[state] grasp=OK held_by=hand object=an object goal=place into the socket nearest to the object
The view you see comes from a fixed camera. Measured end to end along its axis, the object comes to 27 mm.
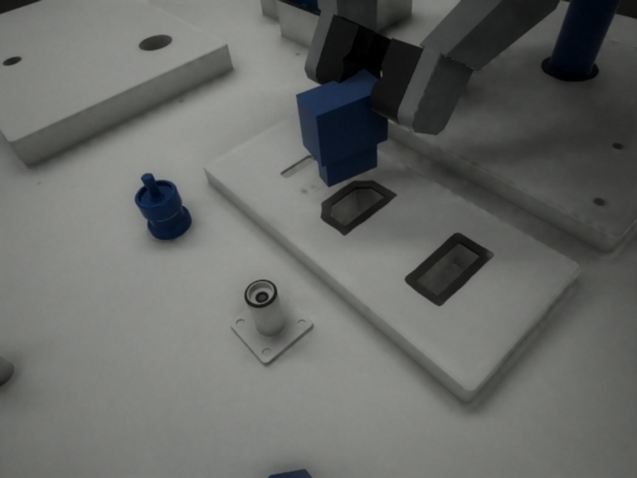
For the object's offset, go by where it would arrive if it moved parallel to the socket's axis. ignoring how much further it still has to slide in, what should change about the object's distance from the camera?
make it closer
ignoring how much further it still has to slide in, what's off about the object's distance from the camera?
it's too far
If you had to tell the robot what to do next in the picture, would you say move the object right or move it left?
I'd say move it right.
